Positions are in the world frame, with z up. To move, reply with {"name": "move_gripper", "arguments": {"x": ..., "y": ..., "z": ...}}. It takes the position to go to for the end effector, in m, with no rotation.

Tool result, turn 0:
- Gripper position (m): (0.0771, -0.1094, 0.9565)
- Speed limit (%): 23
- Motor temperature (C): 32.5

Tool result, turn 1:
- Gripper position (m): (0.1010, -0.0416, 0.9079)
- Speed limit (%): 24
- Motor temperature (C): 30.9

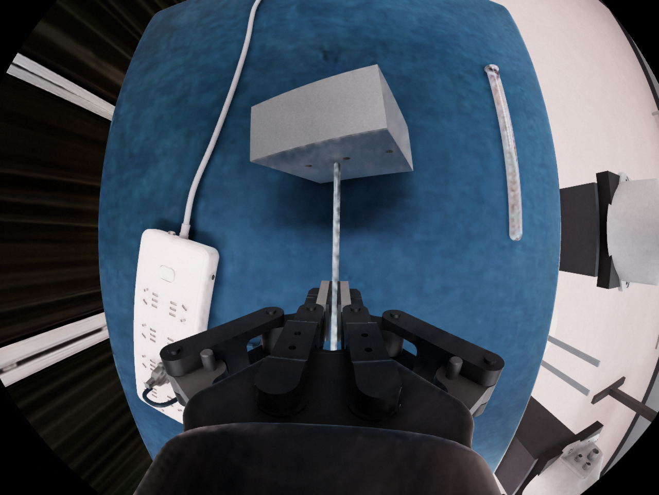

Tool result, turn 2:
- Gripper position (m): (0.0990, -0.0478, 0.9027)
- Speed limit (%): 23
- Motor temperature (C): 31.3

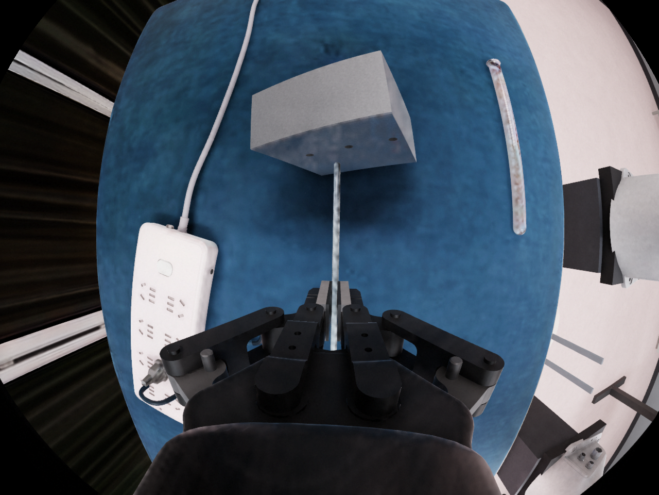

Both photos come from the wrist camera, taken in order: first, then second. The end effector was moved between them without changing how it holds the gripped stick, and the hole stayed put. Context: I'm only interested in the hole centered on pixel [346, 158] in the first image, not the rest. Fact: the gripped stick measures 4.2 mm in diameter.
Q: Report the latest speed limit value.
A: 23%

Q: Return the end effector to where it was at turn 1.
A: {"name": "move_gripper", "arguments": {"x": 0.1010, "y": -0.0416, "z": 0.9079}}
